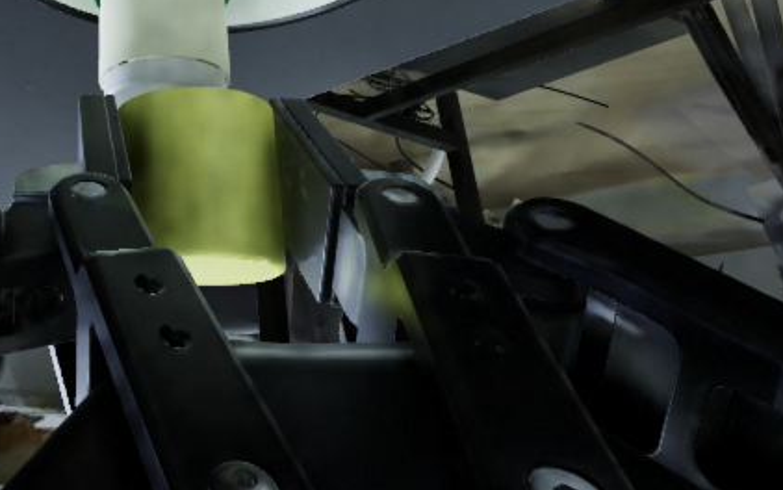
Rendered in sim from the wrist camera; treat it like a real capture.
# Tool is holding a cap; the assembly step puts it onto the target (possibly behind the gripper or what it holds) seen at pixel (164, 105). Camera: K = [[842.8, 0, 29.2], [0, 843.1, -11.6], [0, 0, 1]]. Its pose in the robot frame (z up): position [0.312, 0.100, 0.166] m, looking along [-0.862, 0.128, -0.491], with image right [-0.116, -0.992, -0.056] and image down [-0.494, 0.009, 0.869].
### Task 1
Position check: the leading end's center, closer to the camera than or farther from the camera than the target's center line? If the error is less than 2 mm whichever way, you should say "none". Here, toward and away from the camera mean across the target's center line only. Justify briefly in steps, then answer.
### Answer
Leading end at (193, 114), target at (164, 105)
Gap along the axis ≈ 4.2 mm
Pushed straight on, it lands at (192, 94)
Its miss has a component of 10.0 px closer to the camera
Scale that way ≈ 1.88 px/mm
Offset = 10.0 / 1.88 = 5.3 mm
So: Closer
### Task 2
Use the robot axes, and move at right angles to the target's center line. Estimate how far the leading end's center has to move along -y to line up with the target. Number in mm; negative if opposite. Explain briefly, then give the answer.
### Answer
Move right ≈ -5.6 mm, along [0.05, -1.00, 0.00]
Move farther from the camera ≈ 5.3 mm, along [-1.00, -0.05, 0.00]
y: -5.6 × -1.0 + 5.3 × -0.05 = 5.3 mm
So: -5.3
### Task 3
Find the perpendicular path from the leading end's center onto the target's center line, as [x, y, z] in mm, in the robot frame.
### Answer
[-5.6, 5.3, 0.0]
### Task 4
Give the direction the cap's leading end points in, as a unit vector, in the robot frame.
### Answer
[0.02, 0.01, -1.00]
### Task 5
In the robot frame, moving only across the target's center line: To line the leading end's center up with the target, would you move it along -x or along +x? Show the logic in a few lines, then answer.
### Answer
Move right ≈ -5.6 mm, along [0.05, -1.00, 0.00]
Move farther from the camera ≈ 5.3 mm, along [-1.00, -0.05, 0.00]
x: -5.6 × 0.05 + 5.3 × -1.0 = -5.6 mm
So: -x
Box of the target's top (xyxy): [105, 81, 226, 126]
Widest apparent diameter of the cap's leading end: 156 px
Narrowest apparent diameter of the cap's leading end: 53 px
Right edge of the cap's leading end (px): (272, 114)
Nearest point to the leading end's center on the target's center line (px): (165, 124)
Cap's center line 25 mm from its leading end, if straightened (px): (198, 244)
